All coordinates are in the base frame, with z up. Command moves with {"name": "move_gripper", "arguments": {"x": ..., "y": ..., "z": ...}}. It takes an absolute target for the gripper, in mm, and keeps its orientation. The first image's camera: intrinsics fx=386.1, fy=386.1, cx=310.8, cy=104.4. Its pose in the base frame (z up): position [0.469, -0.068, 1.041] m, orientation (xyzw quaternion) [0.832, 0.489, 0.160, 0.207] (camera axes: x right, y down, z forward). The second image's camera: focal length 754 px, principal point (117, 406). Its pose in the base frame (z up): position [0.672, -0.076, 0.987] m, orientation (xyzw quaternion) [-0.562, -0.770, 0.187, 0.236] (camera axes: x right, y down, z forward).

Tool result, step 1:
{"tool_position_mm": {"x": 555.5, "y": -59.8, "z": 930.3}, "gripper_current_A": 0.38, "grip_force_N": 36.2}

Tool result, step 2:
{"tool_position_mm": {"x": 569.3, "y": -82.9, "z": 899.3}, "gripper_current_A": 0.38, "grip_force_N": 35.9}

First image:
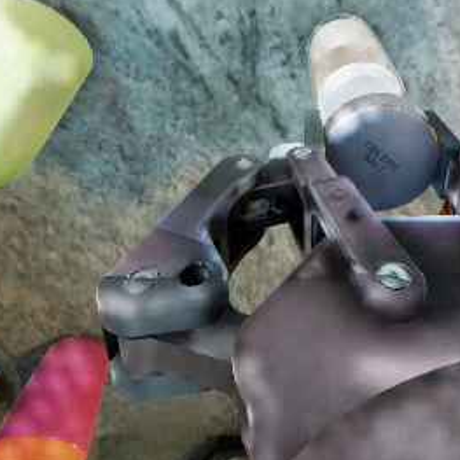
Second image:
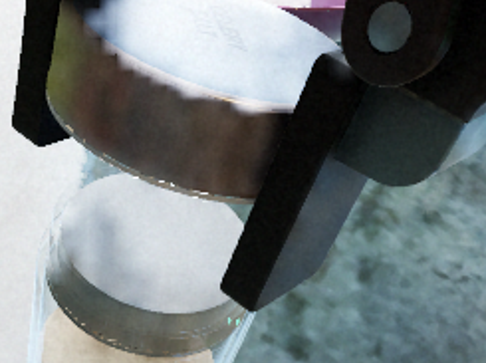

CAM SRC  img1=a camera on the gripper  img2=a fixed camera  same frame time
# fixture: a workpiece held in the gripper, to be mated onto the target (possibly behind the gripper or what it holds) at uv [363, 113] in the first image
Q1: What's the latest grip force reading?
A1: 35.9 N

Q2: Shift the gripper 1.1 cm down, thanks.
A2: {"name": "move_gripper", "arguments": {"x": 569.3, "y": -82.9, "z": 888.3}}

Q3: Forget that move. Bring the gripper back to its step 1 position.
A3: {"name": "move_gripper", "arguments": {"x": 555.5, "y": -59.8, "z": 930.3}}

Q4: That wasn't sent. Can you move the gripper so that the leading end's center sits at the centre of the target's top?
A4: {"name": "move_gripper", "arguments": {"x": 568.9, "y": -82.8, "z": 875.8}}
